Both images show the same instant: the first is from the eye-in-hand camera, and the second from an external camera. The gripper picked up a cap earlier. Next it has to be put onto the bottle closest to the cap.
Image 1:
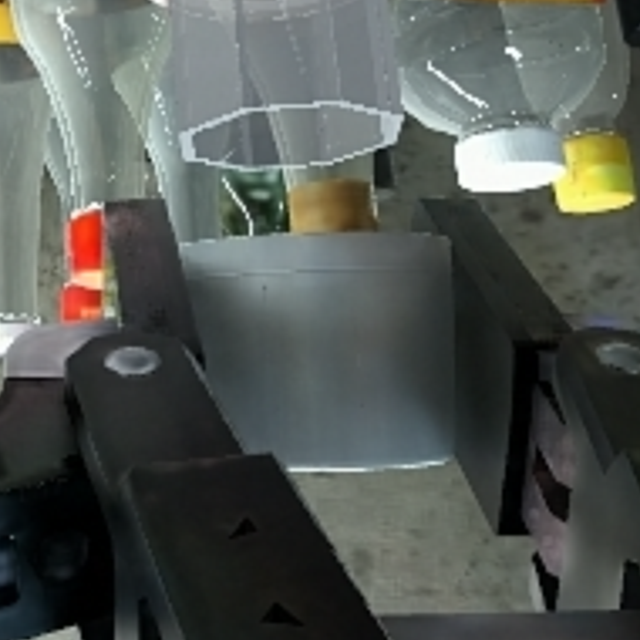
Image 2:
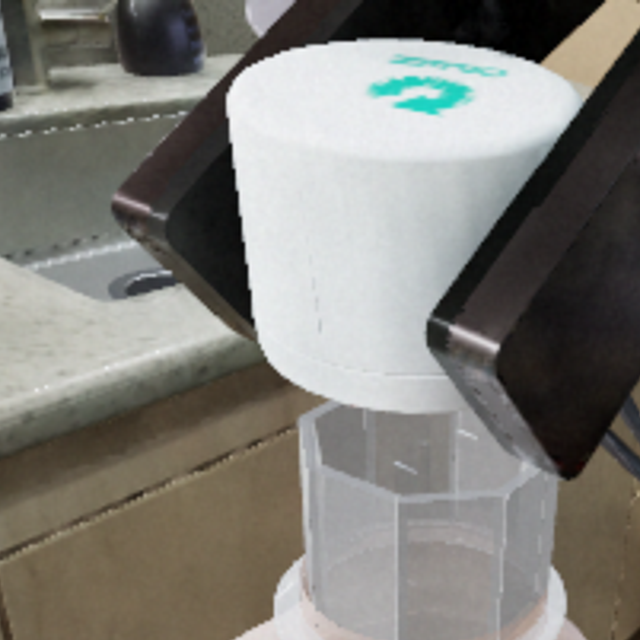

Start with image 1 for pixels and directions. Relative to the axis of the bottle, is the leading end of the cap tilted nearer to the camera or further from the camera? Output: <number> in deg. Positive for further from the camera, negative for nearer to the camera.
-7
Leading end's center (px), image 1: [302, 246]
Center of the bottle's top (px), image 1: [289, 138]
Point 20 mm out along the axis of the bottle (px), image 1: [307, 310]
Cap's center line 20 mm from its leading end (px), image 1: [315, 430]
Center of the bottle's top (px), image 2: [431, 435]
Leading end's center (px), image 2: [436, 325]
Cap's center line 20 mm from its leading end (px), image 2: [418, 127]
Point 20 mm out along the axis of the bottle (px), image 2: [435, 257]
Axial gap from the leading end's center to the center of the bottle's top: 12.8 mm
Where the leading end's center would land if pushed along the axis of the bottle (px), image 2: [434, 435]
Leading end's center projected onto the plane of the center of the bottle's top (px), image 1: [291, 138]

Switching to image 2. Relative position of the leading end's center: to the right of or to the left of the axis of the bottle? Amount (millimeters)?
Right, 0.3 mm

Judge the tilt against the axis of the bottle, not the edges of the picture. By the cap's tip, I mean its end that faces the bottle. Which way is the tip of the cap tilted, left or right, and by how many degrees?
Right, 6 degrees
